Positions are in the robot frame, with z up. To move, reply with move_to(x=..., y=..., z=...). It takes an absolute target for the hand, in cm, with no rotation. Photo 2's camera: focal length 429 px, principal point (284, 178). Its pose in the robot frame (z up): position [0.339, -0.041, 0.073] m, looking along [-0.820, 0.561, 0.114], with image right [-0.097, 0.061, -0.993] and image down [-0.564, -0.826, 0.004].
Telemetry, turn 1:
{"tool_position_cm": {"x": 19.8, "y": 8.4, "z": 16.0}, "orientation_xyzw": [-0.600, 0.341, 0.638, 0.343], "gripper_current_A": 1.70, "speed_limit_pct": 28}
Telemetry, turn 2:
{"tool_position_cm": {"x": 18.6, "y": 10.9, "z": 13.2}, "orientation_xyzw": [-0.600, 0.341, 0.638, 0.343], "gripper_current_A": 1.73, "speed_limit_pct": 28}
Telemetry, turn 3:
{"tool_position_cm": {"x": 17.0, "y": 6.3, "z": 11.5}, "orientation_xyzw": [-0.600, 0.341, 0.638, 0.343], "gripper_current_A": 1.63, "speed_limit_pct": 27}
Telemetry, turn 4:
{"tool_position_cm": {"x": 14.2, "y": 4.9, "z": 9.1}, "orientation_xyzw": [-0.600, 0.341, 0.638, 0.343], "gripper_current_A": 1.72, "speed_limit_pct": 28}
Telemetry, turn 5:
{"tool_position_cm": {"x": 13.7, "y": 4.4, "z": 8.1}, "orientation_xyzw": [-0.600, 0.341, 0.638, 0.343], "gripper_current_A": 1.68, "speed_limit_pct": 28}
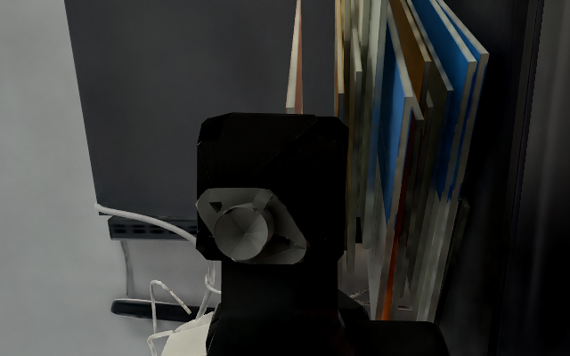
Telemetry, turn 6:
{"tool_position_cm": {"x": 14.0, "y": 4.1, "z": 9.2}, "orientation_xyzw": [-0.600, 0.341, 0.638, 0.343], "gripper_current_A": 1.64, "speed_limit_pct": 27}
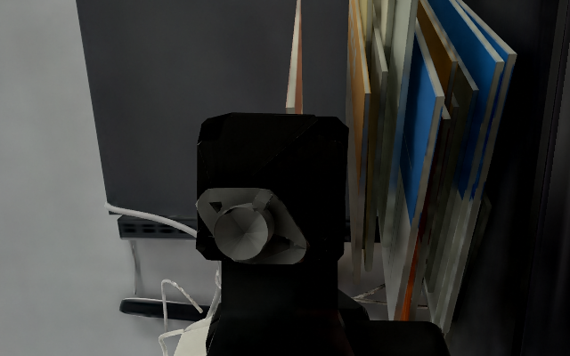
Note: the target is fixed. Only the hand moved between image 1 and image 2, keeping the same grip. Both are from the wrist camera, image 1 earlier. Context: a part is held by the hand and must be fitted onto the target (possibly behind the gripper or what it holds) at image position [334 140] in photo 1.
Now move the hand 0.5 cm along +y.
move_to(x=14.0, y=4.6, z=9.2)
